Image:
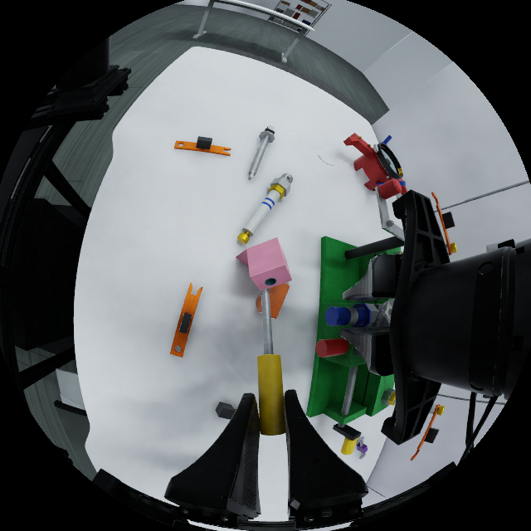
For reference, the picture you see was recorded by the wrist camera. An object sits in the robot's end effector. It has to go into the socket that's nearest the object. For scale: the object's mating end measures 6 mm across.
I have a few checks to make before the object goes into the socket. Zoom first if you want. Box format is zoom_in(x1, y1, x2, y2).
zoom_in(210, 240, 310, 340)
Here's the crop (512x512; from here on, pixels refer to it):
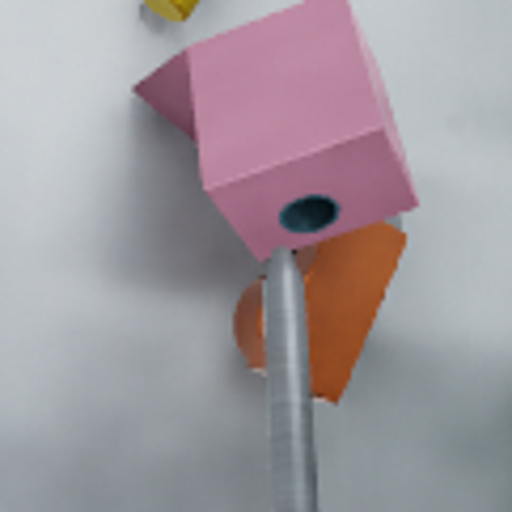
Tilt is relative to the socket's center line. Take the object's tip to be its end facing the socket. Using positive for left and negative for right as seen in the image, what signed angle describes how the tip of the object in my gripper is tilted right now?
-6°
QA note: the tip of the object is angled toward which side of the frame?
Right
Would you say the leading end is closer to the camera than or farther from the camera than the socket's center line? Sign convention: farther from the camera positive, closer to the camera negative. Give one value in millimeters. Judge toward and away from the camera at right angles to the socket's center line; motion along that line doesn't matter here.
-5.4
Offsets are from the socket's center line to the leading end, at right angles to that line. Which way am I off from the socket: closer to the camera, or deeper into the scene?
Closer to the camera.
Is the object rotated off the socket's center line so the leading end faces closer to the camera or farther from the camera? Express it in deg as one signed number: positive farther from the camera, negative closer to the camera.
-3
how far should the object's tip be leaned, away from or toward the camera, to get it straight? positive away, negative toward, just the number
+3°
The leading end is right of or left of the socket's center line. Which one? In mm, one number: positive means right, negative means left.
-5.2
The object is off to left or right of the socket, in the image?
Left
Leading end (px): [281, 249]
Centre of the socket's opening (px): [309, 214]
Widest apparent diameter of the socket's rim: 54 px
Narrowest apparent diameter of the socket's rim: 32 px
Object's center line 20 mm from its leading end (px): [288, 373]
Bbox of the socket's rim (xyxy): [283, 198, 335, 230]
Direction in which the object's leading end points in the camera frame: [-0.05, -0.79, 0.62]
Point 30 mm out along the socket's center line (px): [343, 382]
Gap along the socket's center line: 9.3 mm
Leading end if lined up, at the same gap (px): [319, 262]
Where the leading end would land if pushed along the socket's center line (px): [272, 200]
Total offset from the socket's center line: 7.5 mm
